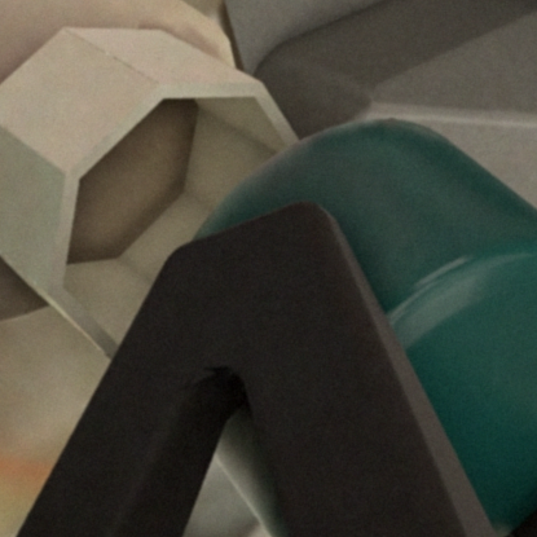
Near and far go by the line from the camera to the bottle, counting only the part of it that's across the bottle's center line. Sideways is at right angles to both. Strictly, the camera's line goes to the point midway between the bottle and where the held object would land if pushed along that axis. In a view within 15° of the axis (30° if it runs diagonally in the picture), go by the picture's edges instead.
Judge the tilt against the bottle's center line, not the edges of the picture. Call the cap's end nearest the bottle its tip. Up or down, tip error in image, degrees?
Up 9°

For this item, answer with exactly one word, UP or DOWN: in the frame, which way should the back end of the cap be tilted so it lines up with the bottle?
UP

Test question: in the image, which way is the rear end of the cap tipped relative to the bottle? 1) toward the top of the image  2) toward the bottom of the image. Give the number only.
2

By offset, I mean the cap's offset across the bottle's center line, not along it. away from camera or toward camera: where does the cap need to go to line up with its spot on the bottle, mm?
toward camera, 9 mm

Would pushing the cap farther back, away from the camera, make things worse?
Yes

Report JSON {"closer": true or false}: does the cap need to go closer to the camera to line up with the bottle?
{"closer": true}
